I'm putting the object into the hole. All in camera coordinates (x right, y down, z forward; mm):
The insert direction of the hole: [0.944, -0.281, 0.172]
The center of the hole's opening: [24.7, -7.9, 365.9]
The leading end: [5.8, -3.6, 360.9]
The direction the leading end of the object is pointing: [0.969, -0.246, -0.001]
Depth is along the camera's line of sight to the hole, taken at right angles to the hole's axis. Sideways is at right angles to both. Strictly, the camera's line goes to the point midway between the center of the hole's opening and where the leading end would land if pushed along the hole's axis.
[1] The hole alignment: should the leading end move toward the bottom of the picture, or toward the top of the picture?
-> Down

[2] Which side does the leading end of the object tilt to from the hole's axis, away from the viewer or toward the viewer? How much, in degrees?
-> 10° toward

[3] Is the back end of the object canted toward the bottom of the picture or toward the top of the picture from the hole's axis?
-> Up

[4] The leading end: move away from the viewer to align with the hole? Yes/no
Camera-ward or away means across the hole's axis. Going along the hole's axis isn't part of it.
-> Yes
